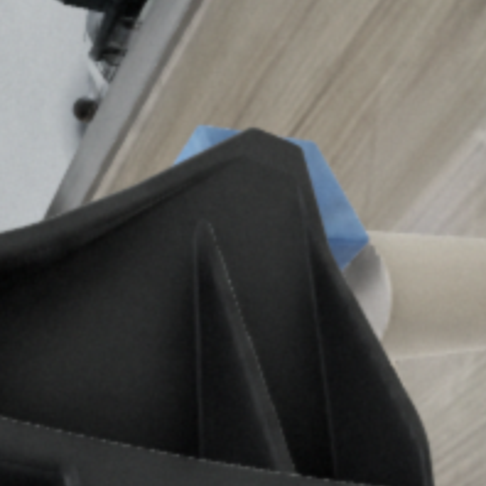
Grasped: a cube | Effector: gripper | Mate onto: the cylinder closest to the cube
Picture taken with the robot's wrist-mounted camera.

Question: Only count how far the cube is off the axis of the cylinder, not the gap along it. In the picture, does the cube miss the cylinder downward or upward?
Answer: It misses upward in the picture.
